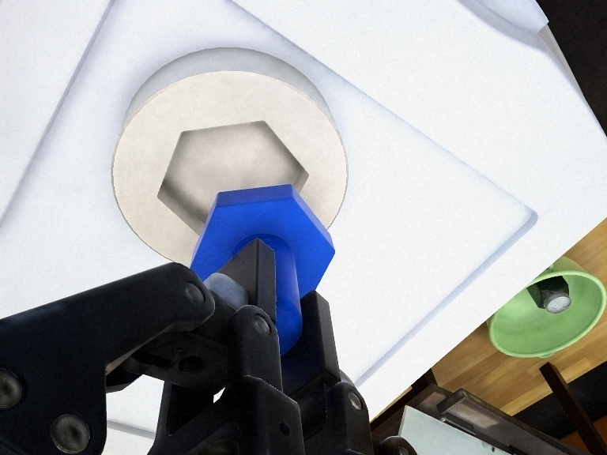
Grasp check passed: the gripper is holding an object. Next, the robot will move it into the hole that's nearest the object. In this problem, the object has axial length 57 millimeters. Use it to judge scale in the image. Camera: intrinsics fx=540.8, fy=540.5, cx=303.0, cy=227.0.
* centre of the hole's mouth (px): (233, 186)
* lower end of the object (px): (262, 243)
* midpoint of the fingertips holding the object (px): (270, 289)
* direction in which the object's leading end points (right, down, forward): [-0.08, -0.43, 0.90]
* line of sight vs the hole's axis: 32 degrees
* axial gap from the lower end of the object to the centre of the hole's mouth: 16.4 mm
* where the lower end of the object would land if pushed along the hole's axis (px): (259, 218)

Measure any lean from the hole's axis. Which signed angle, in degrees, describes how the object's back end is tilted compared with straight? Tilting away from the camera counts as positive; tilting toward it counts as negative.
-11°

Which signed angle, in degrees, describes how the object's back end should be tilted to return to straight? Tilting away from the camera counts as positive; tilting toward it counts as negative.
+11°

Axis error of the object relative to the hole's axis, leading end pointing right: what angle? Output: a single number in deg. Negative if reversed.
3

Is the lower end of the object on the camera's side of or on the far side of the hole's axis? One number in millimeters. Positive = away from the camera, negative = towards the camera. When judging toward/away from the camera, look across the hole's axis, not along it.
16.1

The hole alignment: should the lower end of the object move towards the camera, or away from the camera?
towards
